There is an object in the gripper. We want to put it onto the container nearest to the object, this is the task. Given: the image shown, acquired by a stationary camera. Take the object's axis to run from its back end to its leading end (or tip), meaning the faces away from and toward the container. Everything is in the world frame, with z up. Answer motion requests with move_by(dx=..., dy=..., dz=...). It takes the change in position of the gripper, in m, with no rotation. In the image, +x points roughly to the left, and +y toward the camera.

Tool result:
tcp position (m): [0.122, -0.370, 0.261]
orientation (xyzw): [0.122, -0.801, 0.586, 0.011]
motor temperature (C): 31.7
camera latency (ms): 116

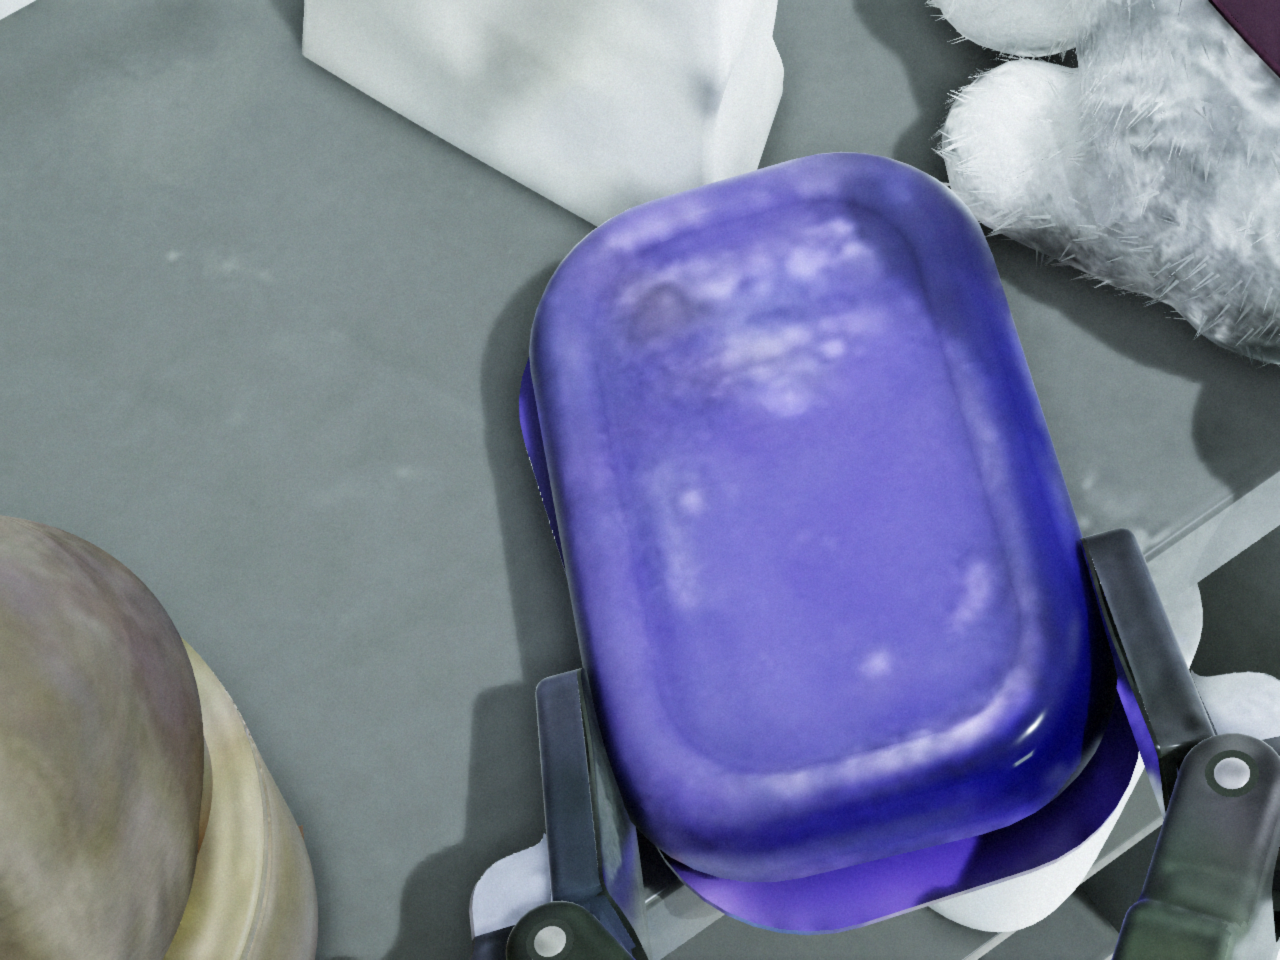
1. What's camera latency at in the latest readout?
116 ms
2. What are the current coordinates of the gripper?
[0.122, -0.370, 0.261]
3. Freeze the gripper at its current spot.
move_by(dx=0.000, dy=0.000, dz=0.000)
